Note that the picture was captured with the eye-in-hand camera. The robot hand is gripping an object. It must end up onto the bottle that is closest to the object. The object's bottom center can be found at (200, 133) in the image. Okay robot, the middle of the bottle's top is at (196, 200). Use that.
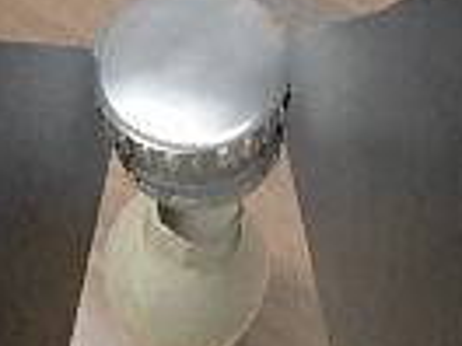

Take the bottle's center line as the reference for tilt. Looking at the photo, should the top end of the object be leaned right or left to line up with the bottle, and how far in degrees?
Right, 6.4°

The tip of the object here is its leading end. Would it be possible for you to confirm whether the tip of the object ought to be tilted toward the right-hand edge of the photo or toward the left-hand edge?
It ought to be tilted toward the left-hand edge.

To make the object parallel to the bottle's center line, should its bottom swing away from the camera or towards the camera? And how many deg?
2.8 degrees towards

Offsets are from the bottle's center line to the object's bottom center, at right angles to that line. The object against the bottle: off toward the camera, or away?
toward the camera

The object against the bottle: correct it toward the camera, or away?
away
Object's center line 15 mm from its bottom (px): (195, 98)
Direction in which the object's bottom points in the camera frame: [0.05, 0.50, 0.87]

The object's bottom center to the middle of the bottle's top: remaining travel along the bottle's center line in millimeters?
Unclear from this far: roughly 47 to 64 mm. A closer look would help.
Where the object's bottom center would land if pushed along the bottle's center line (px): (188, 220)
